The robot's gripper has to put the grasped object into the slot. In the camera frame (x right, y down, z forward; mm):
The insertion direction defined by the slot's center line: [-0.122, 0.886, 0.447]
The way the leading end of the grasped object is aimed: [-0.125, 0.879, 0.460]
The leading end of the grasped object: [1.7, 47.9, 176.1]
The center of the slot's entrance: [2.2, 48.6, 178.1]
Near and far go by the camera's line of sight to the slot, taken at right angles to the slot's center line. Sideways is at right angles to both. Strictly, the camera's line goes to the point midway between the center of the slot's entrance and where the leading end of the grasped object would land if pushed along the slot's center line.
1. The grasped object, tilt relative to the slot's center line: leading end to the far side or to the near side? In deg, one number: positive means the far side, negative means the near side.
1

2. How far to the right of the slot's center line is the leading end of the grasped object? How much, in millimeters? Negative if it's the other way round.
-0.5

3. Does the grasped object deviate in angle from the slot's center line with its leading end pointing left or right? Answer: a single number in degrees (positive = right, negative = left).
0

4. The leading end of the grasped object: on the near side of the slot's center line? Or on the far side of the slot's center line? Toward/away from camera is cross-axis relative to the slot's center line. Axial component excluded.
Near side
